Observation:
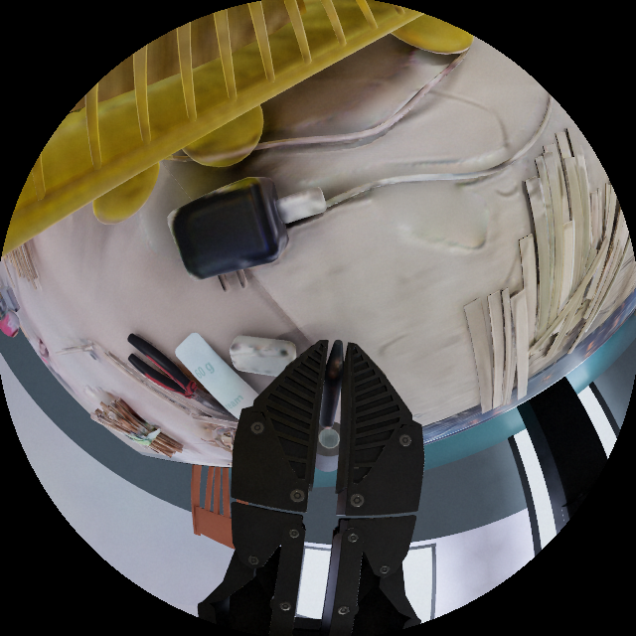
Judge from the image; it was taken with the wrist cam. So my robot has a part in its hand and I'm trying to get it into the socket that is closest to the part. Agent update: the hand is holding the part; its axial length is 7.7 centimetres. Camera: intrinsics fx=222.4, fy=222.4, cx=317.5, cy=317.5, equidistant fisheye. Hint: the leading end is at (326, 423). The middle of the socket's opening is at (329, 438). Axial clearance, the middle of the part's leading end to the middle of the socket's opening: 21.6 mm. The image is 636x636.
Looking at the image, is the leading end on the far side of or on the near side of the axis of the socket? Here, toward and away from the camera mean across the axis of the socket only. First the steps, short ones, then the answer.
Leading end at (326, 423), socket at (329, 438)
Gap along the axis ≈ 21.6 mm
Pushed straight in, it lands at (325, 435)
Its miss has a component of 2.3 px to the far side
Scale that way ≈ 1.11 px/mm
Offset = 2.3 / 1.11 = 2.1 mm
So: Far side
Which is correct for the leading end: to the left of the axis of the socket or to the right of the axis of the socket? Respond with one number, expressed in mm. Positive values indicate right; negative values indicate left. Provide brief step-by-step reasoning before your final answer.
Leading end at (326, 423), socket at (329, 438)
Gap along the axis ≈ 21.6 mm
Pushed straight in, it lands at (325, 435)
Its miss has a component of 3.7 px left
Scale that way ≈ 1.28 px/mm
Offset = 3.7 / 1.28 = 2.9 mm
So: -2.9
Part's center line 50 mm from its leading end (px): (333, 379)
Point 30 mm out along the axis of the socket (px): (330, 420)
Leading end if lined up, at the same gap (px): (330, 425)
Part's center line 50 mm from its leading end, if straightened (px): (327, 379)
